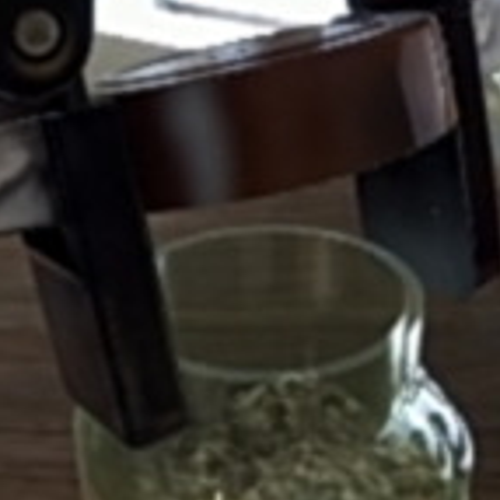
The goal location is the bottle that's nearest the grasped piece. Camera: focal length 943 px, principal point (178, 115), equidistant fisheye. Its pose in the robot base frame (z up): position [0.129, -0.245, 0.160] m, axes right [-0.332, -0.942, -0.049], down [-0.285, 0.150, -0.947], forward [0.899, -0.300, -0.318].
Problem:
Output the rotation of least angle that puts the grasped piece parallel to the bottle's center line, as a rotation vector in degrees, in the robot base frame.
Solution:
[6, -14, 0]
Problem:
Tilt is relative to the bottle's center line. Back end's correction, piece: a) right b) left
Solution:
a
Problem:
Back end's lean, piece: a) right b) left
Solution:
b
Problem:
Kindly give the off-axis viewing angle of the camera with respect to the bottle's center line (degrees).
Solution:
61 degrees
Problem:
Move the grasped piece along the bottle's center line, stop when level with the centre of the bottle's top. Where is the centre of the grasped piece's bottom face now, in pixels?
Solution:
(264, 290)
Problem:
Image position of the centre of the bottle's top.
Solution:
(266, 292)
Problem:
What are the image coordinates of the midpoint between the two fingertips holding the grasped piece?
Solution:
(301, 356)
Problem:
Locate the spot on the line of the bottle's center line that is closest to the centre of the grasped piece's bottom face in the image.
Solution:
(264, 155)
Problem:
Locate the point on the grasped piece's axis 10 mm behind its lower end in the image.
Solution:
(243, 69)
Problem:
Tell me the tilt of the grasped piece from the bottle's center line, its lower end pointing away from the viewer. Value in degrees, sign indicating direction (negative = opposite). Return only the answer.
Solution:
-10
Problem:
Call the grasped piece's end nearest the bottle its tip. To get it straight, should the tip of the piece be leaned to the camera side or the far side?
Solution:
Lean it 10° to the far side.
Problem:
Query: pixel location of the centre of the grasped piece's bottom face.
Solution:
(262, 153)
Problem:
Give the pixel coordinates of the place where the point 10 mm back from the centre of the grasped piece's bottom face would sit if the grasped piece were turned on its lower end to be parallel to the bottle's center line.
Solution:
(260, 70)
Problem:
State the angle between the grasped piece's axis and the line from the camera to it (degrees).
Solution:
80 degrees
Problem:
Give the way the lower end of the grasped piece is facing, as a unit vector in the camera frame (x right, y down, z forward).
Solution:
[0.22, 0.97, 0.12]
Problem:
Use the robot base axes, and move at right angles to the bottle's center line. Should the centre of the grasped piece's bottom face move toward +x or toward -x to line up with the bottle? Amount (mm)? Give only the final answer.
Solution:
-x, 1 mm
